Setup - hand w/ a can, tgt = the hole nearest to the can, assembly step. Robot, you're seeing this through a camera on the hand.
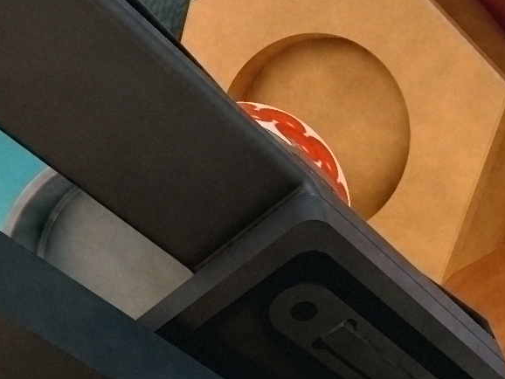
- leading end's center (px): (244, 208)
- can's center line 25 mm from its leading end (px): (219, 230)
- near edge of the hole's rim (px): (409, 117)
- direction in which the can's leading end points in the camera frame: [0.29, -0.27, 0.92]
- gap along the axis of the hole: 31.7 mm
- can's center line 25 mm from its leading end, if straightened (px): (206, 219)
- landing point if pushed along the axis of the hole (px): (283, 198)
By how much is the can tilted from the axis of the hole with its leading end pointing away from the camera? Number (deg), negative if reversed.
8
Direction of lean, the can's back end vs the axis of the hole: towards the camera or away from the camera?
towards
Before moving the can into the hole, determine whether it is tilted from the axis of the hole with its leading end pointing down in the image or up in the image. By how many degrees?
8° up
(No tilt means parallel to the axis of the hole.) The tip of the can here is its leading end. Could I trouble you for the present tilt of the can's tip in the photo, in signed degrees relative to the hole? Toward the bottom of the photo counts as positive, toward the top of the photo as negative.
-8°
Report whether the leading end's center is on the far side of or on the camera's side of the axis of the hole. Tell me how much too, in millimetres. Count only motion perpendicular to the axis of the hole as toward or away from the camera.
12.4 mm to the far side
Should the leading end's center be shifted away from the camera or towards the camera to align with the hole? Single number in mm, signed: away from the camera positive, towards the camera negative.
-12.4
